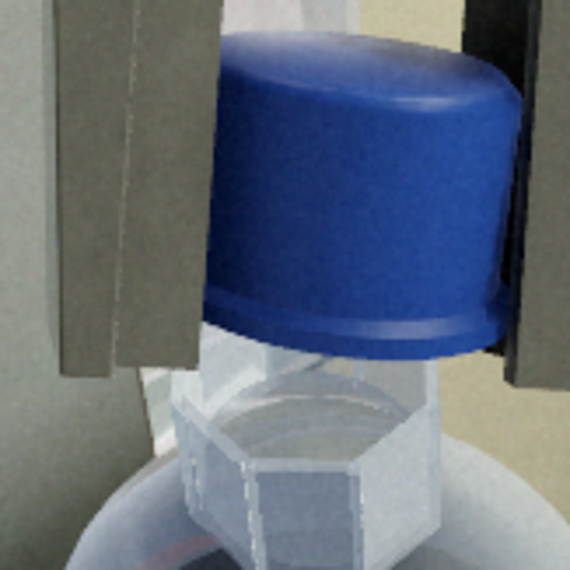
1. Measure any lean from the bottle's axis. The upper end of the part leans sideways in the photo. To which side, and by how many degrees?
Right, 10°
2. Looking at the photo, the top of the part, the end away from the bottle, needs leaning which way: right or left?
left
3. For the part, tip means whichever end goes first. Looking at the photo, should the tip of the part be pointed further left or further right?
It should be pointed further right.
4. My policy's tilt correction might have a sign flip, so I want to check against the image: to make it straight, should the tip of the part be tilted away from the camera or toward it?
The tip should be tilted away from the camera.
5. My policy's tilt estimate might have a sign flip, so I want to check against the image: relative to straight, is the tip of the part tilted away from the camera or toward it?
The tip is tilted toward the camera.
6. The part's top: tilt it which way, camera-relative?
Toward the camera.
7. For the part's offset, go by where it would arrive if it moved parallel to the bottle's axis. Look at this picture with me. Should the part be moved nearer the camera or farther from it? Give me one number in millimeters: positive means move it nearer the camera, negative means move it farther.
+1.0 mm
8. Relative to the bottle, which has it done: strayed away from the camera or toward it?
away
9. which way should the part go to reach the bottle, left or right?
left
